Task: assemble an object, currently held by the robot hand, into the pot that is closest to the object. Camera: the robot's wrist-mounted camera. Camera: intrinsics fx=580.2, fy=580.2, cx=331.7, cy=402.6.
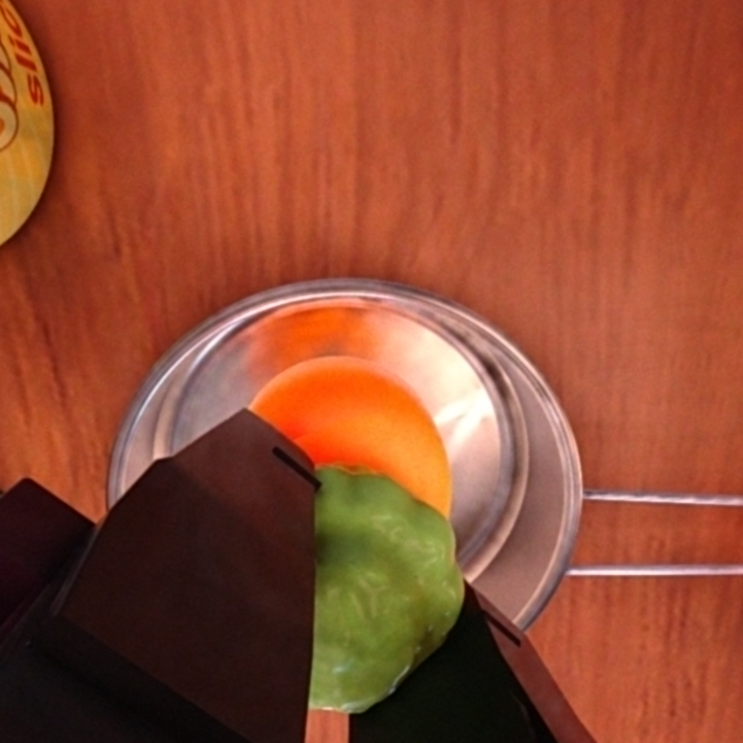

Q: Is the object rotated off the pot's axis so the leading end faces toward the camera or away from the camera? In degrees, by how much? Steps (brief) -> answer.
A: If it were straight, the object would be seen about 24° from end-on
It's seen about 23° from end-on
Its tail end leans 24 - 23 = 1° toward the camera, so its leading end points away from the camera
Final answer: away, 1°

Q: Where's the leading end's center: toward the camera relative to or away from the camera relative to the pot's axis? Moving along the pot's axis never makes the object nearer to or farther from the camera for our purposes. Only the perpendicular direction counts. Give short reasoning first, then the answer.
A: Leading end at (337, 452), pot at (345, 524)
Gap along the axis ≈ 3.1 mm
Pushed straight in, it lands at (337, 446)
Its miss has a component of 78.1 px toward the camera
Scale that way ≈ 4.49 px/mm
Offset = 78.1 / 4.49 = 17.4 mm
Final answer: toward

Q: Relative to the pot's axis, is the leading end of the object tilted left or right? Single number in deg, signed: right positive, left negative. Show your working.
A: Leading end at (337, 452)
50 mm back along its center line: (340, 633)
If it were straight, that would be at (350, 637)
The difference has a component of 8.9 px left
At about 9.17 px/mm, that's 8.9 / 9.17 = 1.0 mm
Its tail end leans asin(1.0 / 50) = 1° that way, so its leading end points right
Final answer: +1

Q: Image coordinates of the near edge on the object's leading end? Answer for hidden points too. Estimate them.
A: (330, 354)

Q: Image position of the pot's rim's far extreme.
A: (359, 701)

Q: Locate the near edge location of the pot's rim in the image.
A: (329, 295)

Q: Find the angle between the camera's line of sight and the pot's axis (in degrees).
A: 31°

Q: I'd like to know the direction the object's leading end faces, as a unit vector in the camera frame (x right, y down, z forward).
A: [0.00, -0.31, 0.95]

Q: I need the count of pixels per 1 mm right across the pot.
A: 4.9
